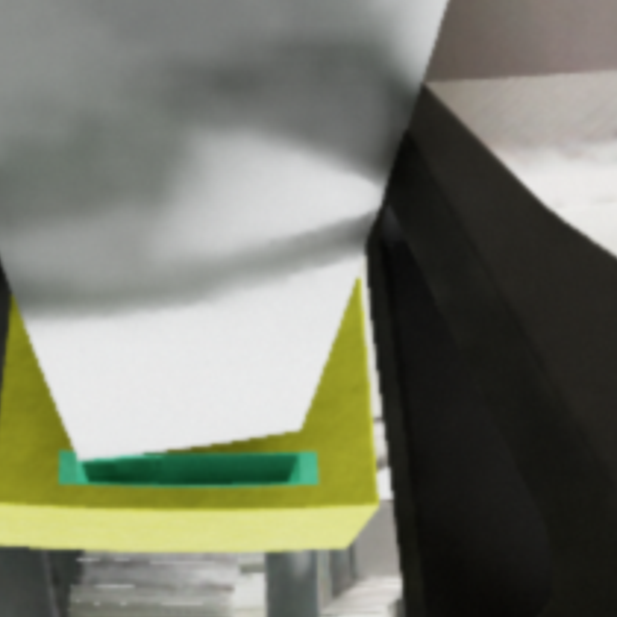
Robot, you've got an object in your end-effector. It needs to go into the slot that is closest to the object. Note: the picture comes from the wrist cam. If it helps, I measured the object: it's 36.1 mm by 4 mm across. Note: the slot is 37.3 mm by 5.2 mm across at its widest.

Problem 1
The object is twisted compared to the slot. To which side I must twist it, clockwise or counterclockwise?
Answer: Clockwise
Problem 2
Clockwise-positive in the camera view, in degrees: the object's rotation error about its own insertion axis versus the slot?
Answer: -9°
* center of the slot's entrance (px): [188, 470]
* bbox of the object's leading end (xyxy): [75, 407, 300, 460]
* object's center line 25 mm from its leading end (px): [188, 396]
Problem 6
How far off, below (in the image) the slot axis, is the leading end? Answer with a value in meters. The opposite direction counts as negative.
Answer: -0.004
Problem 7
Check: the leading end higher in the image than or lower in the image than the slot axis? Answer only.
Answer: higher
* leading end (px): [188, 435]
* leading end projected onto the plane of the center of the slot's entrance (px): [188, 449]
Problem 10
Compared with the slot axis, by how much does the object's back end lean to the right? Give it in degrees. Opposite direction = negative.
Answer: 0
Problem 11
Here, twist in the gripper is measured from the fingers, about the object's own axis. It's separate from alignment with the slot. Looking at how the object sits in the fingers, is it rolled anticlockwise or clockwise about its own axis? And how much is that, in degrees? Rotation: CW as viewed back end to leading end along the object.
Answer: anticlockwise, 9°
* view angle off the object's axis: 14°
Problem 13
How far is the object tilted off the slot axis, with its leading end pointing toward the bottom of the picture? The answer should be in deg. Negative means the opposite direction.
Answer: -1
